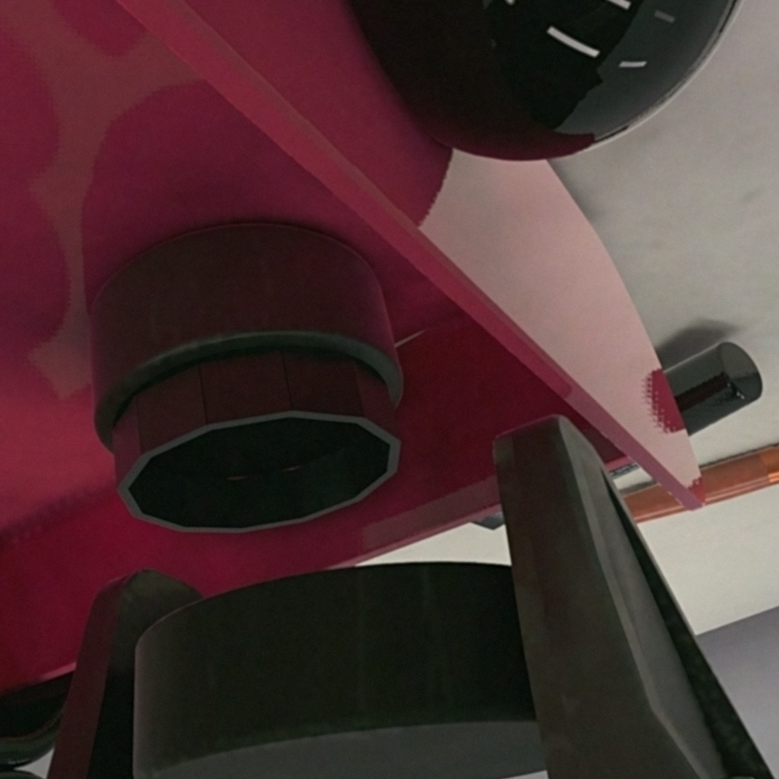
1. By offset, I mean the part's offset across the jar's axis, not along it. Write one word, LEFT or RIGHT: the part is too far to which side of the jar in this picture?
RIGHT
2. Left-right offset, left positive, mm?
-9.1 mm
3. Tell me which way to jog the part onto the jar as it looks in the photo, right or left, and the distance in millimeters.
Left, 9.1 millimeters
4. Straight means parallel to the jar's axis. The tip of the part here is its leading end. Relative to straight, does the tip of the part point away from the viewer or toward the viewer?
away
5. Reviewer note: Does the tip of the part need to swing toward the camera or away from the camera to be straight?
The tip needs to swing 3° toward the camera.
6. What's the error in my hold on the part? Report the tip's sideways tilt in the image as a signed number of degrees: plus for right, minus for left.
5°
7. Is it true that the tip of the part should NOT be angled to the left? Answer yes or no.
no
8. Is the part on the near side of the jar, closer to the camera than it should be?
Yes
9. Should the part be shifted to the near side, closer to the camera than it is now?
No
